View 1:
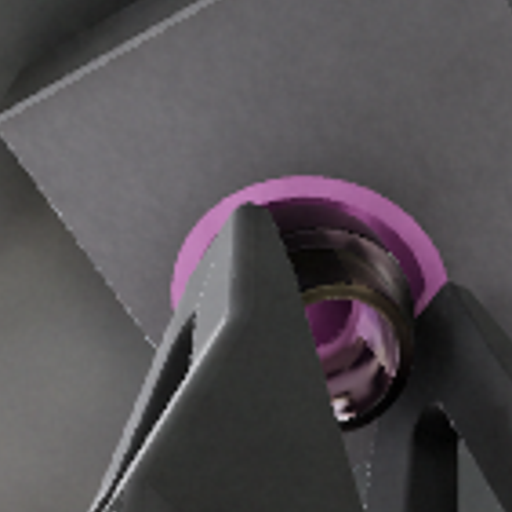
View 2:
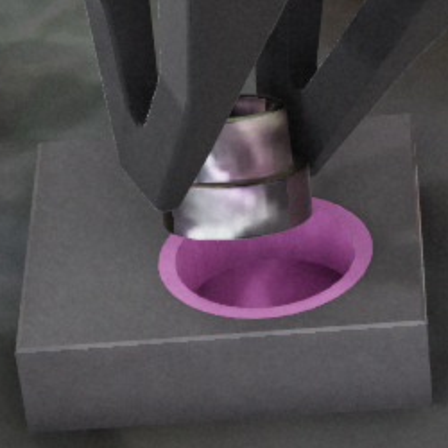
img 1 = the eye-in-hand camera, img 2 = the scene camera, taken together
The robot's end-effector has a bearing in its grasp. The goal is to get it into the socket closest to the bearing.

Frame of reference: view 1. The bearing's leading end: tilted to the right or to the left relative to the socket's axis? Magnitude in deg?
left, 15°

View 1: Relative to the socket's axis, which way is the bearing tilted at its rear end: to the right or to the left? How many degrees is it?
right, 15°

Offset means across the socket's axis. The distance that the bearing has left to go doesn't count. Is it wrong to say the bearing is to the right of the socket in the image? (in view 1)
Yes

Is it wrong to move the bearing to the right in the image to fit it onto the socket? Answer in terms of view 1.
No

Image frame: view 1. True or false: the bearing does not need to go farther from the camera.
False

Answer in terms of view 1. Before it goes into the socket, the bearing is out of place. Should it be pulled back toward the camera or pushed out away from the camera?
Pushed out

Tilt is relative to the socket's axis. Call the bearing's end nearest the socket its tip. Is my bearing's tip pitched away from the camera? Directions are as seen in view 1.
Yes.

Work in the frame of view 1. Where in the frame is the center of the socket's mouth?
(309, 303)

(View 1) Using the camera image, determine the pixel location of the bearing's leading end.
(299, 300)

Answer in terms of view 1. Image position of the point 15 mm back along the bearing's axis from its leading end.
(326, 347)

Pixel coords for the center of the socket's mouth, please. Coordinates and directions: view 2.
(265, 254)

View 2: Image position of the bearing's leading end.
(237, 220)

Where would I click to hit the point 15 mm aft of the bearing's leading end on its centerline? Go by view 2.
(230, 131)

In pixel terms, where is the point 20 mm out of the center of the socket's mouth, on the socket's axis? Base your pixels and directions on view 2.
(253, 153)

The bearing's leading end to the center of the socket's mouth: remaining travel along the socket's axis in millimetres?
6.2 mm

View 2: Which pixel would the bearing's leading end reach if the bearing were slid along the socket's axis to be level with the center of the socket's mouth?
(241, 251)

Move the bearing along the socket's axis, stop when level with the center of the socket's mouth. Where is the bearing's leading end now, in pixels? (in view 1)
(303, 274)

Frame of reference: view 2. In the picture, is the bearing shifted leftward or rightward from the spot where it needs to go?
It's shifted leftward.
